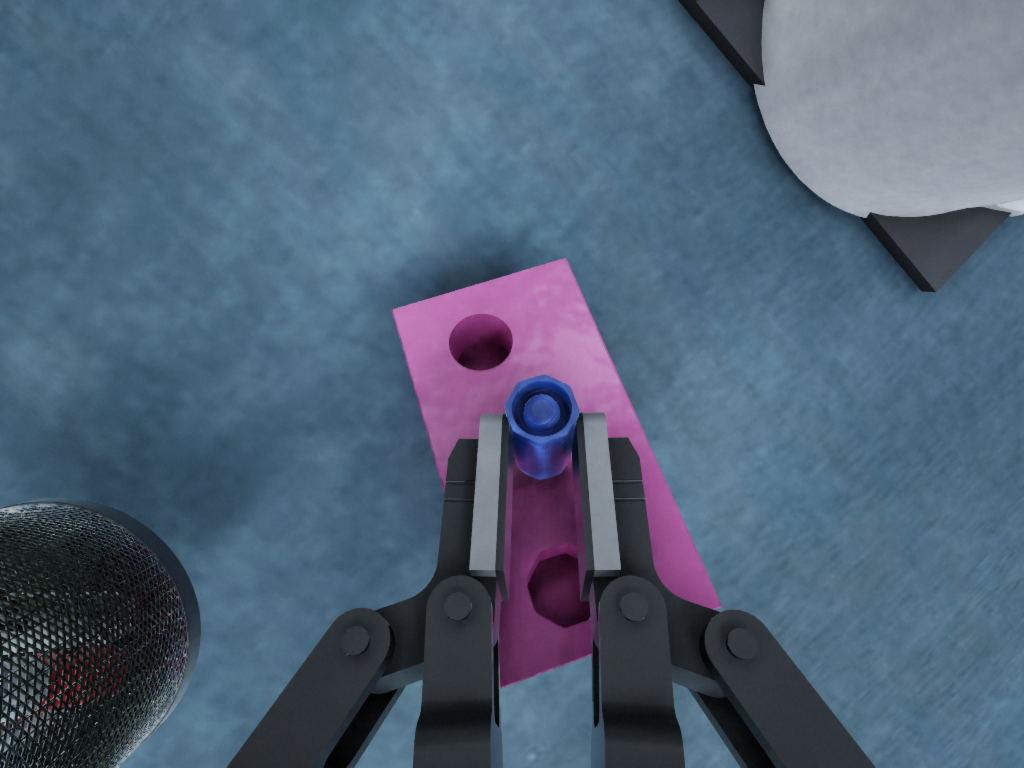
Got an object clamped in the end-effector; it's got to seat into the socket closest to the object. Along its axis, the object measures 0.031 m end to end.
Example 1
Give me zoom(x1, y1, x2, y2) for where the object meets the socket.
zoom(430, 320, 630, 520)
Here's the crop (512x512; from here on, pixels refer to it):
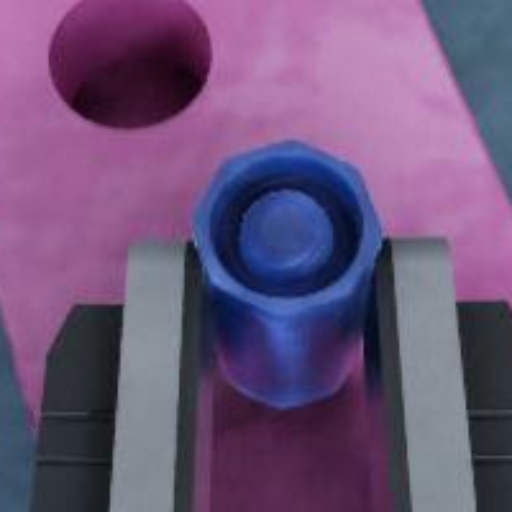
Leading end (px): (286, 336)
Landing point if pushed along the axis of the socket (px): (285, 363)
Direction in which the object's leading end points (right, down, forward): [0.05, 0.41, 0.91]
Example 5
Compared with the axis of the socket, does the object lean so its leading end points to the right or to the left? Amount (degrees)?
1 degree right
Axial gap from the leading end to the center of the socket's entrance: 9.8 mm
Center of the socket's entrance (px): (230, 338)
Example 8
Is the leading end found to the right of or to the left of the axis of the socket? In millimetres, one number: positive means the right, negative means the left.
6.1
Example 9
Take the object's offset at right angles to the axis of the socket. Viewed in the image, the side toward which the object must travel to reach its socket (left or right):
Left
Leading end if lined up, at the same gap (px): (228, 310)
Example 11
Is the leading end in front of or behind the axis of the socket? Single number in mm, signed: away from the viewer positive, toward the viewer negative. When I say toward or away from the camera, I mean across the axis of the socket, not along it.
-2.9
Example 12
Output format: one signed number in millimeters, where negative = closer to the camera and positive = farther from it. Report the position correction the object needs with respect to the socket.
2.9
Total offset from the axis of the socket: 6.7 mm
